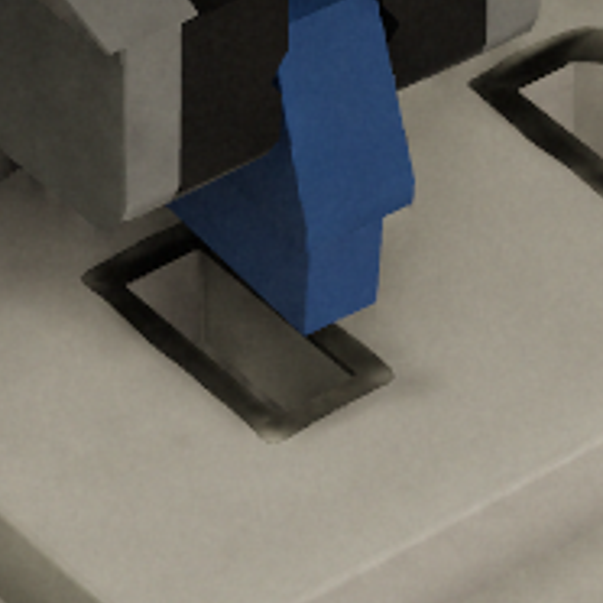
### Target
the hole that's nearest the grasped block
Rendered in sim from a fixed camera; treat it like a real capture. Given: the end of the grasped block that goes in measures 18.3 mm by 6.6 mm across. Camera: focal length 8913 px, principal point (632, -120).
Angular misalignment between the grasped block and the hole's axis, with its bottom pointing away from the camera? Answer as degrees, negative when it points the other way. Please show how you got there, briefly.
If it were straight, the grasped block would be seen about 49° from end-on
It's seen about 48° from end-on
Its tail end leans 49 - 48 = 1° nearer to the camera, so its bottom points further from the camera
Answer: 1

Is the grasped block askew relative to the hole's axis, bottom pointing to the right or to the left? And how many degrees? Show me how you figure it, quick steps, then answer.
Bottom at (264, 247)
10 mm back along its center line: (271, 143)
If it were straight, that would be at (263, 140)
The difference has a component of 8.2 px to the right
At about 14.06 px/mm, that's 8.2 / 14.06 = 0.6 mm
Its tail end leans asin(0.6 / 10) = 3° that way, so its bottom points to the left
Answer: 3 degrees left

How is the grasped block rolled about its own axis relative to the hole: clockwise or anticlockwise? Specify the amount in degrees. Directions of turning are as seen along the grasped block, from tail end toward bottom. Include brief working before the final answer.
Across its bottom, its midline runs from (227, 264) to (301, 230)
Matched to the hole, that would run from (228, 265) to (301, 230)
So it's rolled about 1° clockwise
Answer: 1 degree clockwise

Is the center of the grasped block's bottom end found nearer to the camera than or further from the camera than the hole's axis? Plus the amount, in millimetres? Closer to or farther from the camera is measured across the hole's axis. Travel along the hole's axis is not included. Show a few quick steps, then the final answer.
Bottom at (264, 247), hole at (238, 327)
Gap along the axis ≈ 8.2 mm
Pushed straight in, it lands at (266, 333)
Its miss has a component of 6.7 px nearer to the camera
Scale that way ≈ 9.08 px/mm
Offset = 6.7 / 9.08 = 0.7 mm
Answer: 0.7 mm nearer
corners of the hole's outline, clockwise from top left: (117, 280), (198, 239), (360, 375), (278, 417)
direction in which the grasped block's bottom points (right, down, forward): [-0.07, 0.77, 0.64]
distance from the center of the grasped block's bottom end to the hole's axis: 2.1 mm
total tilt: 4 degrees
